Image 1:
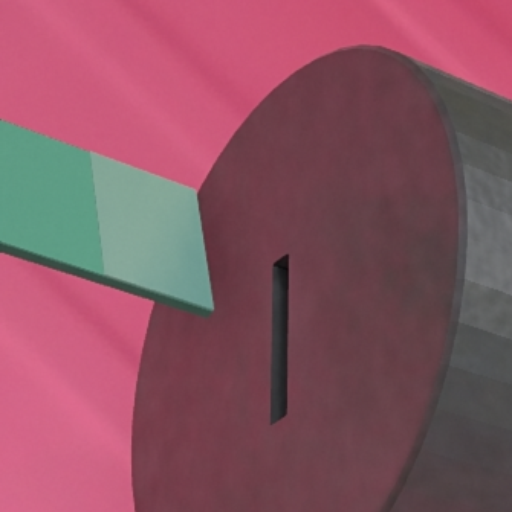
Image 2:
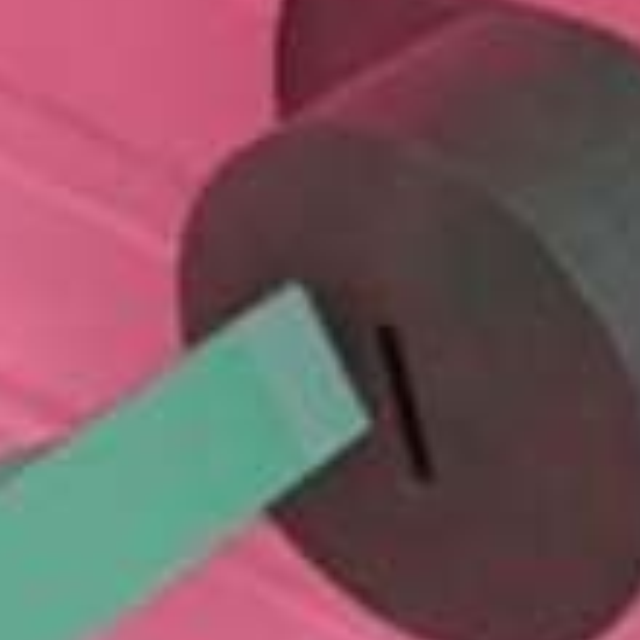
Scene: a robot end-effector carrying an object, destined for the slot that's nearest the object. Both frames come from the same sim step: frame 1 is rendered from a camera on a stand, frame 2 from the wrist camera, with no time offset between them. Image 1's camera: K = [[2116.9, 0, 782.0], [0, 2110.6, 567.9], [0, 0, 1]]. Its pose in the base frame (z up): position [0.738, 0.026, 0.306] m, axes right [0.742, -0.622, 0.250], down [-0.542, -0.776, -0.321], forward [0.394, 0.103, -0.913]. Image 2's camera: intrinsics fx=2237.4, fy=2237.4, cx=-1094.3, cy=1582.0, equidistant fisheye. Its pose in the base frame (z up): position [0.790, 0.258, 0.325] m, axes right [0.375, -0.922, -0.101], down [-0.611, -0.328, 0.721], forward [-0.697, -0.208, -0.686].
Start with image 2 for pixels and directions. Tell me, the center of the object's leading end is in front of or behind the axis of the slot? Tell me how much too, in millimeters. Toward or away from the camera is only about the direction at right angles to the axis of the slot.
In front, 3 mm

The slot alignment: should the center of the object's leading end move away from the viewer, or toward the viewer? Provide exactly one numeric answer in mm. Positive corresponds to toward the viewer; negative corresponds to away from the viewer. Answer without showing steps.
-3

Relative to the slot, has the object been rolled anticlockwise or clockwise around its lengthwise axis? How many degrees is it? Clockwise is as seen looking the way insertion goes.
Anticlockwise, 16°

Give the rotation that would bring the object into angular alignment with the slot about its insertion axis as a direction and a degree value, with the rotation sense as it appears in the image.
clockwise 16 deg

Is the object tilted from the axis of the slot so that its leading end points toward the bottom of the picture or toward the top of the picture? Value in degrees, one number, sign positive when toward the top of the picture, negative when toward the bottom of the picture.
0

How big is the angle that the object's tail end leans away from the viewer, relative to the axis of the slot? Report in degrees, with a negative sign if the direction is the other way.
-1

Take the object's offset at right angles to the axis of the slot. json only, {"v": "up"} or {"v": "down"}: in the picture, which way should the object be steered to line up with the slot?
{"v": "down"}

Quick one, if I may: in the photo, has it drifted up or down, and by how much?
Up, 9 mm
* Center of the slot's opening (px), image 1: (279, 338)
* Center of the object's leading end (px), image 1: (201, 252)
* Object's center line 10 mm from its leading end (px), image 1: (119, 224)
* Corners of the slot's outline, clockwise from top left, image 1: (272, 263), (289, 252), (287, 415), (270, 426)
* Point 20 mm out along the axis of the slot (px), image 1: (114, 288)
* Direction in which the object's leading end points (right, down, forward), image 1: [0.71, 0.20, 0.68]
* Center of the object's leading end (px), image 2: (330, 355)
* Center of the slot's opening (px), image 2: (405, 404)
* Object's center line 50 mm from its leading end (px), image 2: (75, 538)
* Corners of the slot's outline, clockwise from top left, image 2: (373, 322), (396, 325), (436, 484), (413, 480)
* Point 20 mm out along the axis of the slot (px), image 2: (316, 472)
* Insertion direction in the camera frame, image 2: [0.79, -0.61, -0.03]
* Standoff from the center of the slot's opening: 8 mm
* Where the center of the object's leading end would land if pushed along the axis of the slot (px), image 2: (367, 328)
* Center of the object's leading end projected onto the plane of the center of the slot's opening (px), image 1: (267, 273)
